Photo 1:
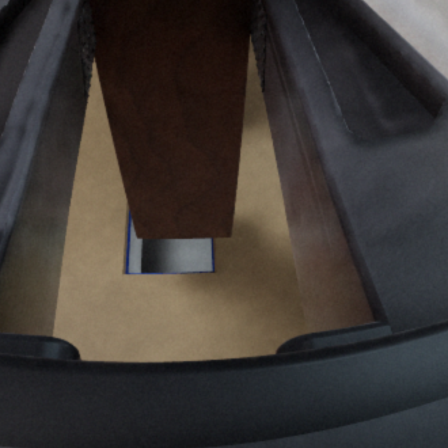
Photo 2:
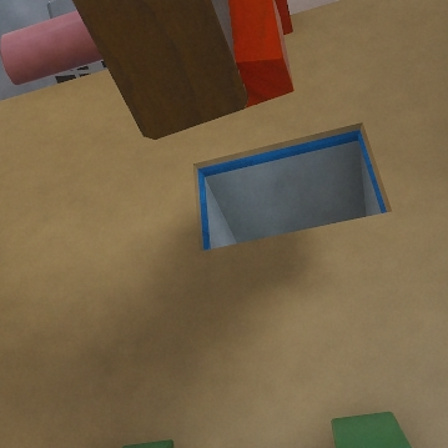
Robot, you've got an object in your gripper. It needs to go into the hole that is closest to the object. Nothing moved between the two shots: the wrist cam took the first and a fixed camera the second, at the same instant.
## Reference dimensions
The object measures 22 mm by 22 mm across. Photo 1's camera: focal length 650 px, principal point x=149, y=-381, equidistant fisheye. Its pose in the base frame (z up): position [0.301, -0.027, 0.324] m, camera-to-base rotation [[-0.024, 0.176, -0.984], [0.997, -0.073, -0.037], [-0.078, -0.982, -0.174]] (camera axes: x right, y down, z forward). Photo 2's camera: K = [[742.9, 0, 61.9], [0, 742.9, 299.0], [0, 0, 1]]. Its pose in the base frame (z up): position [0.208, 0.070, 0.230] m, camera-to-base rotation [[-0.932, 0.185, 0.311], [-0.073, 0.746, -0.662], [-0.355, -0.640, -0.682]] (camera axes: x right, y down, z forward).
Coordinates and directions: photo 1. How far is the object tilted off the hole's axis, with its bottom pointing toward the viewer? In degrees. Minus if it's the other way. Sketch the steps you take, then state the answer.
If it were straight, the object would be seen about 28° from end-on
It's seen about 22° from end-on
Its top leans 28 - 22 = 6° toward the viewer, so its bottom points away from the viewer
Answer: -6
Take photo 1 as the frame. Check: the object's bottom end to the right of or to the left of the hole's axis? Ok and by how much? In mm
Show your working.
Bottom at x=184, y=203, hole at x=169, y=228
Gap along the axis ≈ 28.5 mm
Pushed straight in, it lands at x=189, y=245
Its miss has a component of 16.9 px to the right
Scale that way ≈ 3.65 px/mm
Offset = 16.9 / 3.65 = 4.6 mm
Answer: Right, 4.6 mm
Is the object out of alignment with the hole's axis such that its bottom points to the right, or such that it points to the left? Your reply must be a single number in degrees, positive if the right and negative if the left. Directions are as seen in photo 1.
-1
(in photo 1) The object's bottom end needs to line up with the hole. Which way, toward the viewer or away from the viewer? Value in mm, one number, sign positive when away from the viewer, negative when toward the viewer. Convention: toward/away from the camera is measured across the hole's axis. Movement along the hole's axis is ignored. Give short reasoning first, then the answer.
Photo 1: bottom at x=184, y=203, hole at x=169, y=228
Photo 2: bottom at x=216, y=79, hole at x=282, y=185
Let g be the gap along the axis, d the offset away from photo 1's camera, and s the offset to the right in photo 1
s ≈ 4.6 mm
In photo 1 it looks 6.4 mm out along the axis: 0.44 g + 0.9 d - 0.02 s = 6.4
In photo 2 it looks 18.2 mm out along the axis: 0.76 g + 0.06 d - 0.65 s = 18.2
Solving: g = 28.4 mm, d = -6.7 mm
Answer: 6.7
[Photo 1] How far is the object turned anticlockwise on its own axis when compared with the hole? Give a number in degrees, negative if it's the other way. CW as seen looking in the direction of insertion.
-1
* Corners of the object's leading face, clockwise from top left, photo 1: x=142, y=167, x=227, y=166, x=230, y=238, x=138, y=240
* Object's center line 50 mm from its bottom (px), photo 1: x=179, y=114
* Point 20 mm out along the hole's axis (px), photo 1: x=165, y=198
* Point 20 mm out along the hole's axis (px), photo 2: x=264, y=94
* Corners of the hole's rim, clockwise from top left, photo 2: x=194, y=164, x=361, y=123, x=389, y=210, x=200, y=249
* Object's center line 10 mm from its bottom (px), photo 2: x=193, y=24
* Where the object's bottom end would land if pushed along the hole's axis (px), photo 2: x=250, y=212
